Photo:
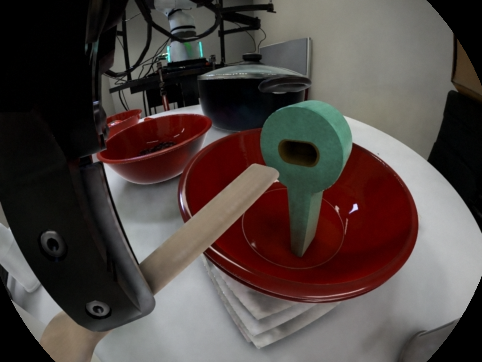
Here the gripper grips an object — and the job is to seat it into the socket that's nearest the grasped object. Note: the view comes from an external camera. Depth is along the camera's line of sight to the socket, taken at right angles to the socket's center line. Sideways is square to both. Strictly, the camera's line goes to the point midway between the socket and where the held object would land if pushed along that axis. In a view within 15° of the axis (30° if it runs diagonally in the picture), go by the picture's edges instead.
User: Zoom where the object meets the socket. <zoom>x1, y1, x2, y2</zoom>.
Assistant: <zoom>170, 100, 370, 300</zoom>
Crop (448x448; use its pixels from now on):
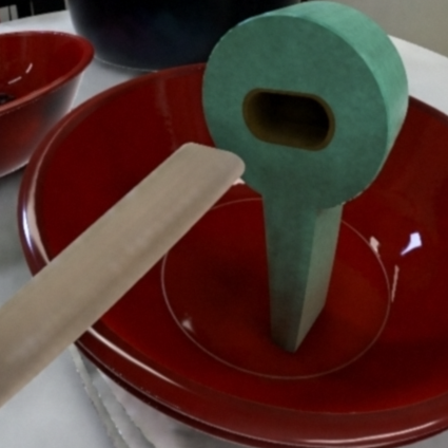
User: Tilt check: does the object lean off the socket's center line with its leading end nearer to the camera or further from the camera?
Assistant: Nearer
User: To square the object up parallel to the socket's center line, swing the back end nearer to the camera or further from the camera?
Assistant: Nearer
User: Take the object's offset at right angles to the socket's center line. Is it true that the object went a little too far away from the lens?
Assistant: Yes
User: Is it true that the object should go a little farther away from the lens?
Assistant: No
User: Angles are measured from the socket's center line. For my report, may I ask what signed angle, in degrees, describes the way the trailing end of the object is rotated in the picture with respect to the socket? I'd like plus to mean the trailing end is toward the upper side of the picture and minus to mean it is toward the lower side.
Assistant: -5°
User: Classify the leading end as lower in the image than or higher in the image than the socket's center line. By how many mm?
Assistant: Higher, 2.8 mm
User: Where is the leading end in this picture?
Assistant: (215, 155)
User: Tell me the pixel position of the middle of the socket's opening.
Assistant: (286, 119)
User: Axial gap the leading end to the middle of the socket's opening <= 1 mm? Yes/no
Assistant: No
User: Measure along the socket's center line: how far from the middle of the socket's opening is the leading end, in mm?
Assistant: 21.8 mm
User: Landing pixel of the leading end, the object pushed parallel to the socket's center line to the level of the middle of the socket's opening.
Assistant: (273, 111)
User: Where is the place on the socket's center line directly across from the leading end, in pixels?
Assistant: (230, 165)
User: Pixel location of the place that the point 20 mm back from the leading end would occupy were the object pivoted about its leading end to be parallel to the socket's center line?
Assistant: (132, 218)
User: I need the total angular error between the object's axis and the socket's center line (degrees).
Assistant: 10 deg
